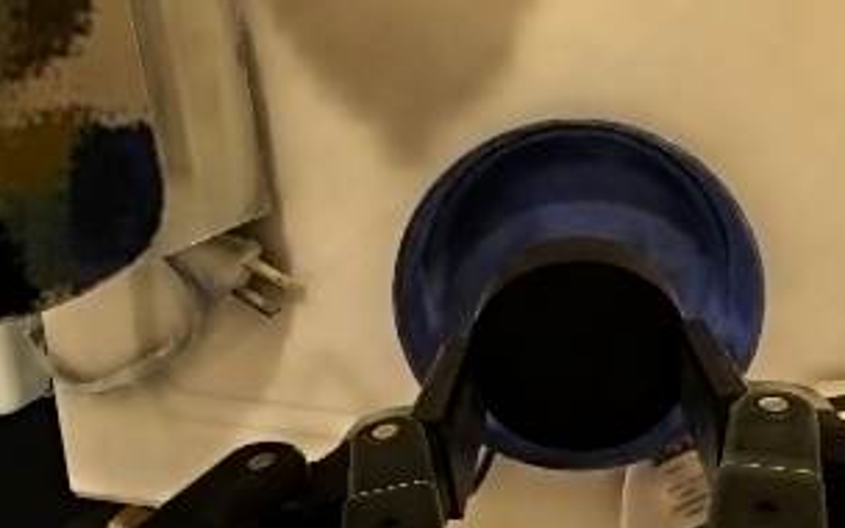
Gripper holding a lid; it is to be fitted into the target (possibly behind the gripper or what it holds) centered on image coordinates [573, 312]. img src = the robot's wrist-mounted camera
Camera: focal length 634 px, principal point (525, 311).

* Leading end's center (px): (577, 332)
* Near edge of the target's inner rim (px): (574, 124)
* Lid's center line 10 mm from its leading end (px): (578, 353)
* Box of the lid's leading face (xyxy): [476, 235, 681, 415]
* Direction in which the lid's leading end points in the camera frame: [0.07, -0.45, 0.89]
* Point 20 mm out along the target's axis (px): (573, 337)
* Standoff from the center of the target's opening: 30.0 mm
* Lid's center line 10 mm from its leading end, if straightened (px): (578, 348)

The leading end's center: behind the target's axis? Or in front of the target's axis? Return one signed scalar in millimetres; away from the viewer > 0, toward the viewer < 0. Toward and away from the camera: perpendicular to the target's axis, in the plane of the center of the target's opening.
-5.5

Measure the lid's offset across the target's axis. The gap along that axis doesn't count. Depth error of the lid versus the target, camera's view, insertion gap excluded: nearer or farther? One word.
nearer

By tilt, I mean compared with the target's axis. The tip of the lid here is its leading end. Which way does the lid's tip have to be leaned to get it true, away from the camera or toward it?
Away

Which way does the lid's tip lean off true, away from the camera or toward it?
Toward
